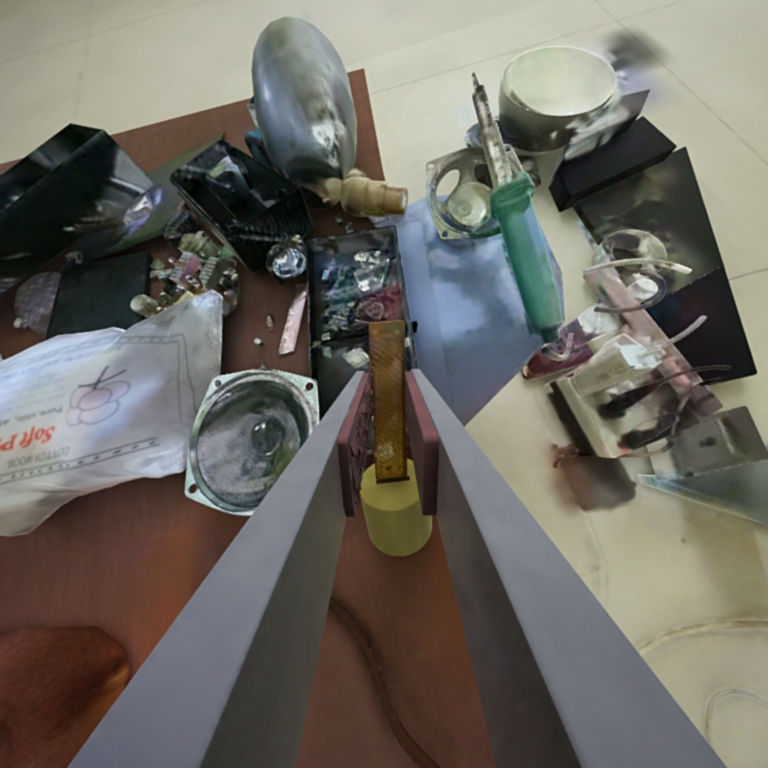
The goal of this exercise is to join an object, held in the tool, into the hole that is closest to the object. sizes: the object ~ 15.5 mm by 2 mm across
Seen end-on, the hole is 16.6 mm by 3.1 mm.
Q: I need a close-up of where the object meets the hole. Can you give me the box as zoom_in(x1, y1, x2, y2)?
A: zoom_in(310, 360, 460, 510)
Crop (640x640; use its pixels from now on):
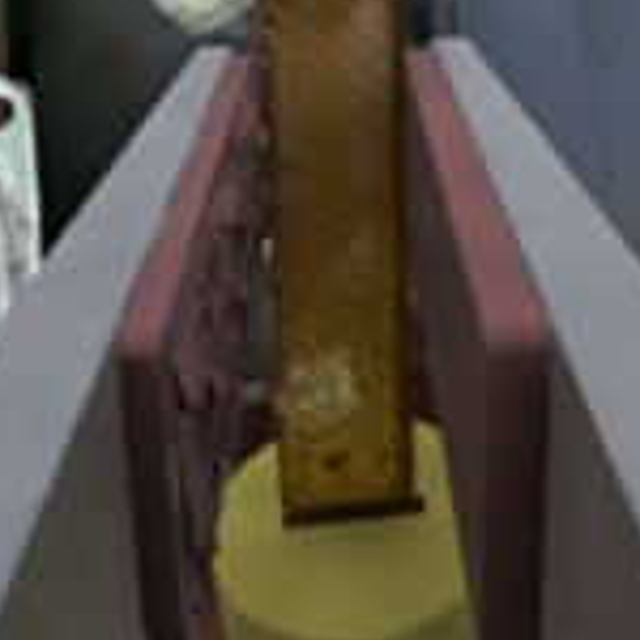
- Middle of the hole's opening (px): [353, 511]
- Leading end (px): [346, 503]
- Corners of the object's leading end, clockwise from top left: [280, 498], [412, 495], [413, 507], [279, 510]
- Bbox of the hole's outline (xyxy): [281, 493, 427, 530]
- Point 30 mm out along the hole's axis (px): [317, 283]
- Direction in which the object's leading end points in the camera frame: [0.04, 0.96, 0.29]
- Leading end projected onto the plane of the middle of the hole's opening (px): [347, 511]
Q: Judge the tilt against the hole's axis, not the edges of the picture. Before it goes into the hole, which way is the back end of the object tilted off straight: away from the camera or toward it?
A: The back end is tilted 2.6° away from the camera.
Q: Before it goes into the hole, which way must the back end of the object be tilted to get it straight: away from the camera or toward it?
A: The back end must be tilted 2.6° toward the camera.
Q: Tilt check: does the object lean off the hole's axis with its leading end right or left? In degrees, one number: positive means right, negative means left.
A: -5.8
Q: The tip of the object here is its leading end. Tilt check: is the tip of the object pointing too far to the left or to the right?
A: left
